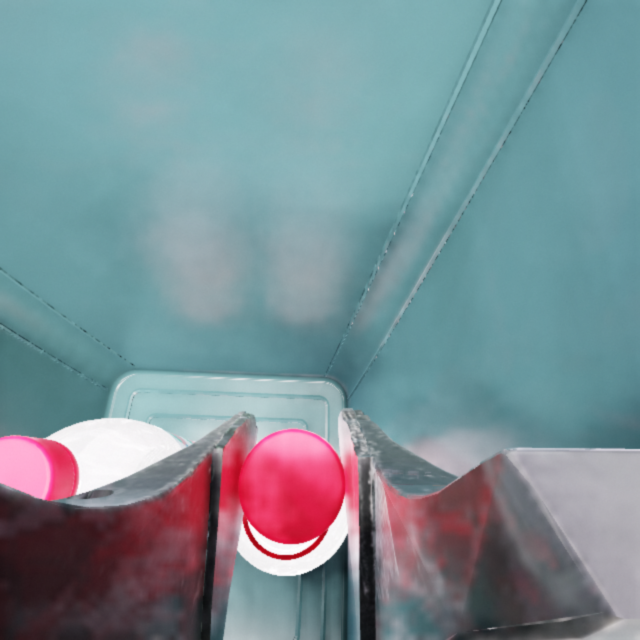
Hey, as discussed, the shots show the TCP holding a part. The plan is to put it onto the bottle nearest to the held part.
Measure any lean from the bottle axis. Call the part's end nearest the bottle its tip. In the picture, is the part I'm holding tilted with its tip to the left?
No
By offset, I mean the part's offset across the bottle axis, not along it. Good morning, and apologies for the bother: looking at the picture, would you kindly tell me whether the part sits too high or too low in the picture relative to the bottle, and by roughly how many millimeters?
Too high, by 9 mm
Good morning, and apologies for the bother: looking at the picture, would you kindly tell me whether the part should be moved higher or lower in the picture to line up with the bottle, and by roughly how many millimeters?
Lower, by 9 mm
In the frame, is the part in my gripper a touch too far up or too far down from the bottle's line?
up
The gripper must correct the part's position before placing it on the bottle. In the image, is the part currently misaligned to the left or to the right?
To the right
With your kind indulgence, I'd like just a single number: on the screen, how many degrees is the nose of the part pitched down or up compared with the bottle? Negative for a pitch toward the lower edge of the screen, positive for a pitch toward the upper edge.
+4°
